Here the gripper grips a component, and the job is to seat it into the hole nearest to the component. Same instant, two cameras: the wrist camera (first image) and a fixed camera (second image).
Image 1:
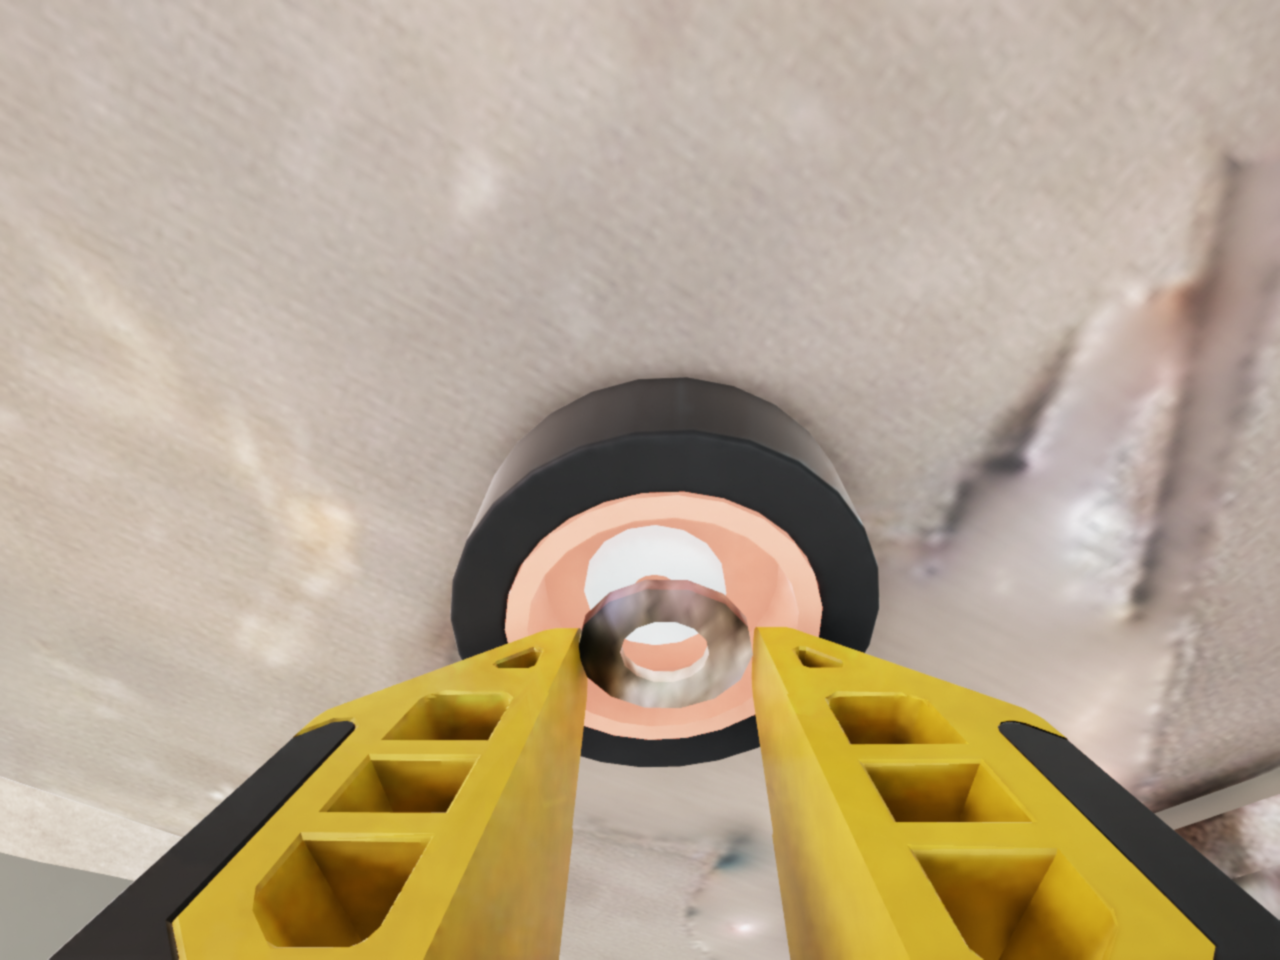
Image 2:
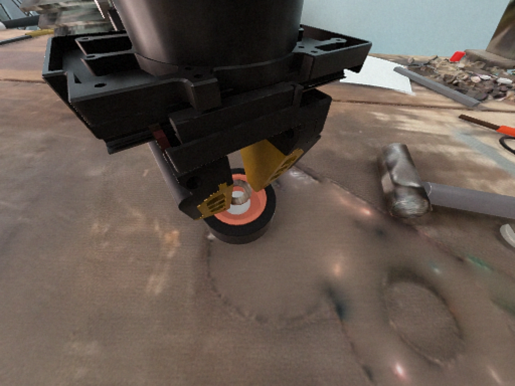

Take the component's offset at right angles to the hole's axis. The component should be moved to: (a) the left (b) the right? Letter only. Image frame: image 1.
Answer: a

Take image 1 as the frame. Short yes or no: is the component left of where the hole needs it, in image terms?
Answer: No

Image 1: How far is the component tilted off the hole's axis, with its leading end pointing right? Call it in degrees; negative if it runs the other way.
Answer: 1

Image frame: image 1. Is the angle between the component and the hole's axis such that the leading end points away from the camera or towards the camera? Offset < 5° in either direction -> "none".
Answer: none

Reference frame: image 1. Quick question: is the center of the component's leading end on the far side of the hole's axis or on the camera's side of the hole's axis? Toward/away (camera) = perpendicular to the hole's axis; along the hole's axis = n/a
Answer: Camera's side

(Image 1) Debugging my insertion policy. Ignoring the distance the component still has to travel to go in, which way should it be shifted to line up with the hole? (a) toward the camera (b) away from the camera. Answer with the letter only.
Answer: b

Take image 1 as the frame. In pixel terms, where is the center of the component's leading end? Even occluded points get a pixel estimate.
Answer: [664, 642]

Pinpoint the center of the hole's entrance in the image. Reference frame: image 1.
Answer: [660, 634]

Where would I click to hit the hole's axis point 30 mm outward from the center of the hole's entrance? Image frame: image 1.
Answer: [663, 820]

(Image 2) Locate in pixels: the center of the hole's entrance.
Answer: [237, 196]

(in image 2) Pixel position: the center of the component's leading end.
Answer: [236, 192]

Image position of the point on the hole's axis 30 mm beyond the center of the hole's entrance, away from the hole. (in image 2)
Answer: [234, 173]

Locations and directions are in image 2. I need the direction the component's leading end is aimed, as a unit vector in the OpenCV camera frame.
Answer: [-0.03, 0.57, 0.82]

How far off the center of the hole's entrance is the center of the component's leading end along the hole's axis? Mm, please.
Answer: 3.6 mm

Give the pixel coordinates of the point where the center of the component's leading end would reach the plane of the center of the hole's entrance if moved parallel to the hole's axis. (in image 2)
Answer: [237, 194]

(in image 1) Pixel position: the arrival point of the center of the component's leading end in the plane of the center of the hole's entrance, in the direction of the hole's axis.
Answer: [664, 625]

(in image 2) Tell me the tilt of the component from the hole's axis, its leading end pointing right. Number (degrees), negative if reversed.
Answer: 0
